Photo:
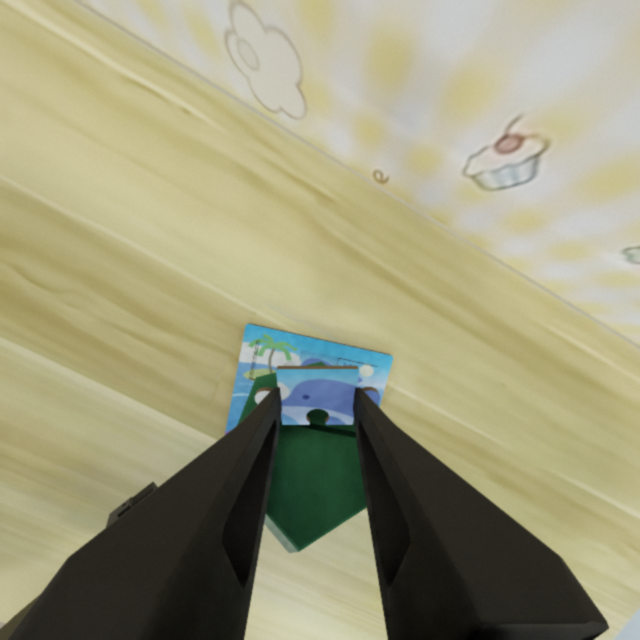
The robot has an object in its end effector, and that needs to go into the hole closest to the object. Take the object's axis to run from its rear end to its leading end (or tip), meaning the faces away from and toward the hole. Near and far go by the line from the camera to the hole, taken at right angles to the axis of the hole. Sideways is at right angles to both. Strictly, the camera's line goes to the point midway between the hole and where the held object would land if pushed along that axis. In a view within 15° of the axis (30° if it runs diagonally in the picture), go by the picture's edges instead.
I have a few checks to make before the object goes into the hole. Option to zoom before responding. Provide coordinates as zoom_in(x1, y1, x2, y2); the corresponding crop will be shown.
zoom_in(220, 320, 400, 500)
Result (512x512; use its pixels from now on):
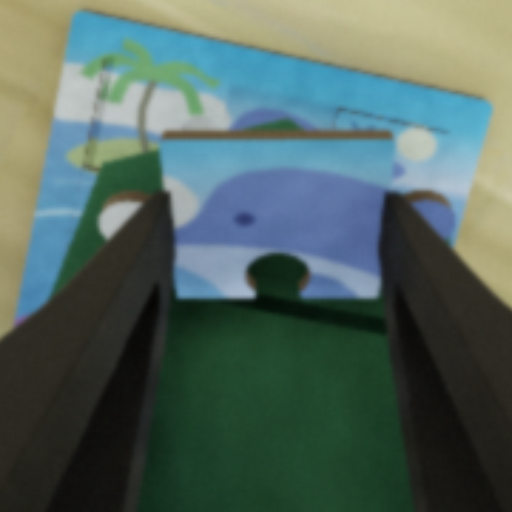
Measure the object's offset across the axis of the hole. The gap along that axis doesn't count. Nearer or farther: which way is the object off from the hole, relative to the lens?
Nearer
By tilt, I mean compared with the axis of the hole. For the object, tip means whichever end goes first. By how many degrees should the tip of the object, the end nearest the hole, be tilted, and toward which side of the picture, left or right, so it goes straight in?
16° to the left
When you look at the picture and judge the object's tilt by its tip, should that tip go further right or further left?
The tip should go further left.
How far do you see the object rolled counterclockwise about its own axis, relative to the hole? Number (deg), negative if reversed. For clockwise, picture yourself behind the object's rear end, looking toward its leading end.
+5
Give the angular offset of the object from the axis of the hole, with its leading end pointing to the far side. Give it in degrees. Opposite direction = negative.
-9
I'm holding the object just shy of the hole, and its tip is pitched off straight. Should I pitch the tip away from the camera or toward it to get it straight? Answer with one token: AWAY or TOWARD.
AWAY
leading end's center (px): (277, 292)
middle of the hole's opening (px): (266, 303)
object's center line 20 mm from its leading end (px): (277, 218)
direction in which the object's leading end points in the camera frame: [0.00, 0.90, 0.44]
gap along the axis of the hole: 13.9 mm
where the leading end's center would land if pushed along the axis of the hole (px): (265, 319)
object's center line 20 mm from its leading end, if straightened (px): (299, 245)
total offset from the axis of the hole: 3.3 mm
